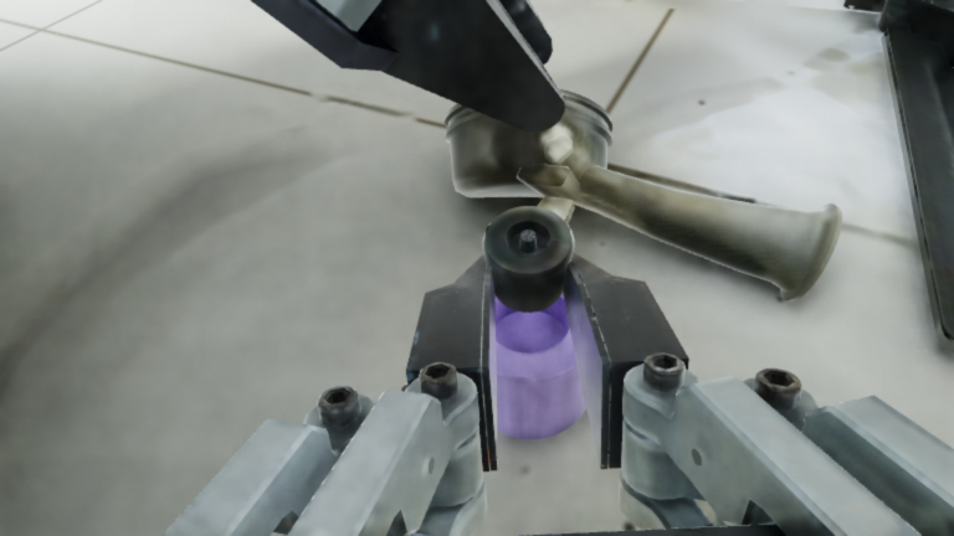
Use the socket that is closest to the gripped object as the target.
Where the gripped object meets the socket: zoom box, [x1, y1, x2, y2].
[430, 160, 670, 400]
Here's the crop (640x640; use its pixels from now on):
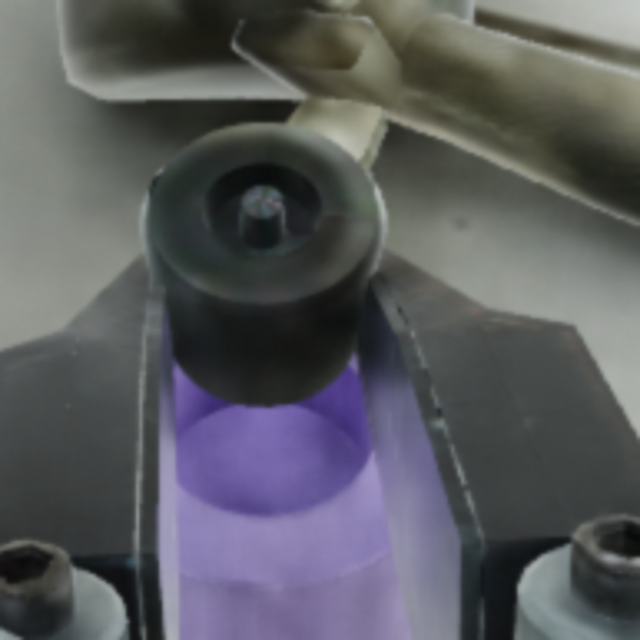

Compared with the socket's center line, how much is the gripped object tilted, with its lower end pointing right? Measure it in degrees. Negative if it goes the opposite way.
-0.7

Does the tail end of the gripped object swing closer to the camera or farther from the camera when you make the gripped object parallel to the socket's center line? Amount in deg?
farther, 6.8°

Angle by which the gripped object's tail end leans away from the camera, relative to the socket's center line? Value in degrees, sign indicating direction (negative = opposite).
-6.8

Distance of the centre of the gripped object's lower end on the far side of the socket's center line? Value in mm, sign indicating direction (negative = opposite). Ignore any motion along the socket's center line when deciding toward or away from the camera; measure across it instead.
-2.6

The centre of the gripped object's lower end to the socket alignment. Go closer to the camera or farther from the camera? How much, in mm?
farther, 2.6 mm

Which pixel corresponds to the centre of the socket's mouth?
(263, 420)

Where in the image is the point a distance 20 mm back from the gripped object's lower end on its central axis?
(262, 200)

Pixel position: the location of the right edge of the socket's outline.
(377, 418)

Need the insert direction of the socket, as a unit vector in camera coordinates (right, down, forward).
[0.08, 0.66, 0.74]

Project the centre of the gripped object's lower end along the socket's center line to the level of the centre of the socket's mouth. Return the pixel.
(264, 440)

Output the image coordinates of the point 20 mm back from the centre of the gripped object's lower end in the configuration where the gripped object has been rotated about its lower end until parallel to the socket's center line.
(259, 179)
